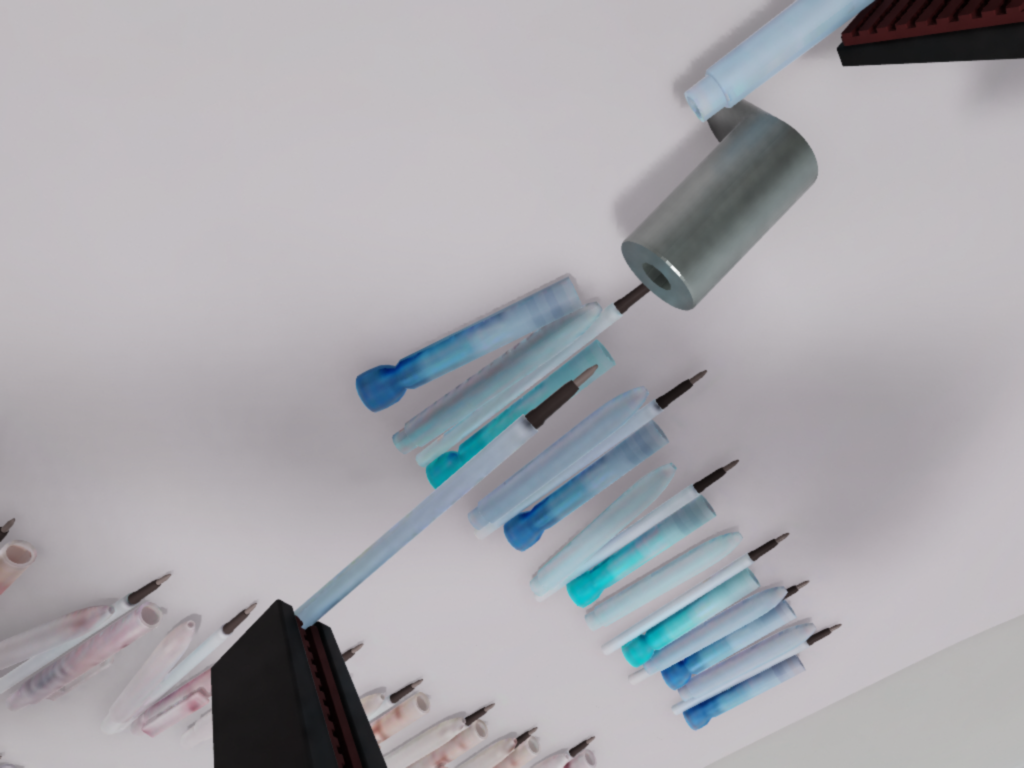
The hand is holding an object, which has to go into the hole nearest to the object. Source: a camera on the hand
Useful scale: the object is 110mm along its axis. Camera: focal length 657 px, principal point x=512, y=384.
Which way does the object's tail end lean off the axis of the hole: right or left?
left
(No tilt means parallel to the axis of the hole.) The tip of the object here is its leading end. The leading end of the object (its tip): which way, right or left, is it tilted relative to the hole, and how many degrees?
Right, 5°
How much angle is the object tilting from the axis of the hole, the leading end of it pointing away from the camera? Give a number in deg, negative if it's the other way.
-7
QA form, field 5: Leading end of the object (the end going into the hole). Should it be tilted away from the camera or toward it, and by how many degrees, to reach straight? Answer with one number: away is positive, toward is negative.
7°
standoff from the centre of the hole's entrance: 25 mm
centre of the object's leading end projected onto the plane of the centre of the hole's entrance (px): x=670, y=289
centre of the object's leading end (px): x=597, y=364
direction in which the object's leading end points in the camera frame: [0.75, -0.65, -0.07]
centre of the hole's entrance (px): x=656, y=276
